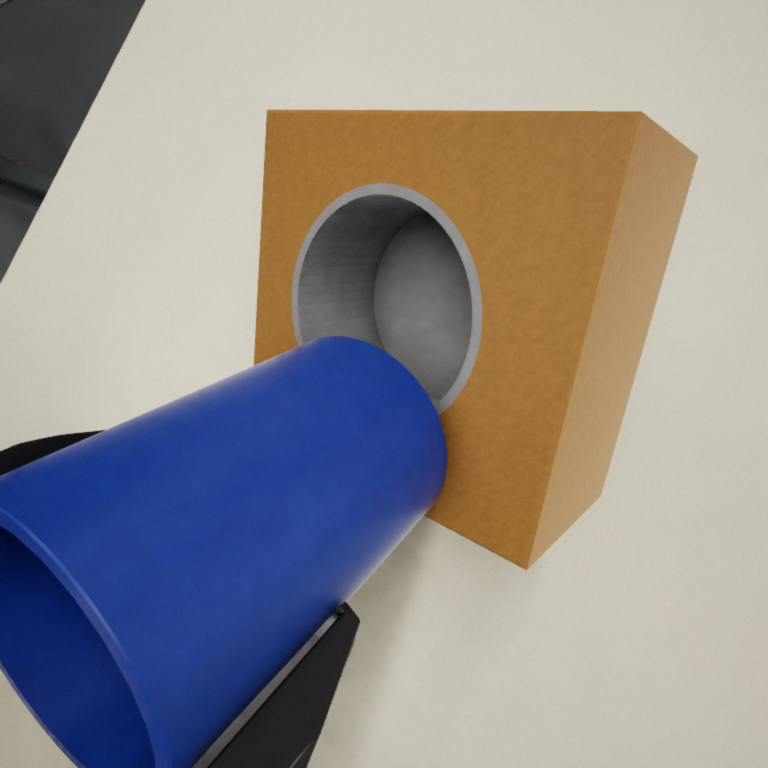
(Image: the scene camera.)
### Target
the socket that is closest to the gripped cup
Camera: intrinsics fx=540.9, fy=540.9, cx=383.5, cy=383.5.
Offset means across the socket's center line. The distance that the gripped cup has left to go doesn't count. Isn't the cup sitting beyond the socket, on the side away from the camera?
Yes
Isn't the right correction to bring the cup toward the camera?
Yes
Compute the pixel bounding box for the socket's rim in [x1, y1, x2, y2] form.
[297, 194, 471, 422]
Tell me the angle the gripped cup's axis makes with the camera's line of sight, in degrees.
44
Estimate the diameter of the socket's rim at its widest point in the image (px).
228
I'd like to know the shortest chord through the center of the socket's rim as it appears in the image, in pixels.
173
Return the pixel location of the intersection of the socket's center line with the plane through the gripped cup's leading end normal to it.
[355, 314]
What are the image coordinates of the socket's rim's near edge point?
[468, 280]
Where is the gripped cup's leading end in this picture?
[354, 435]
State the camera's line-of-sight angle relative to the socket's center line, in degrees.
40
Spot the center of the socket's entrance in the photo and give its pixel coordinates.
[373, 312]
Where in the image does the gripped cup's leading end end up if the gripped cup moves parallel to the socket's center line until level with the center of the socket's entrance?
[371, 429]
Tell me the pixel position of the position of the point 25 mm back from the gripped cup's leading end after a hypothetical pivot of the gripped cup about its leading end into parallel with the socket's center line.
[273, 464]
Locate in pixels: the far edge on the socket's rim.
[301, 337]
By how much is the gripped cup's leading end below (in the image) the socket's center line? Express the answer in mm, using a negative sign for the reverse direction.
27.6
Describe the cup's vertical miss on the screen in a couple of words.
Too far down
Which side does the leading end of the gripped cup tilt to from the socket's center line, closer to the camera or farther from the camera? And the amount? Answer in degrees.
4° farther
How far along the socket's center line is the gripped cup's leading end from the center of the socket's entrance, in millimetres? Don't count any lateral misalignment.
6.6 mm
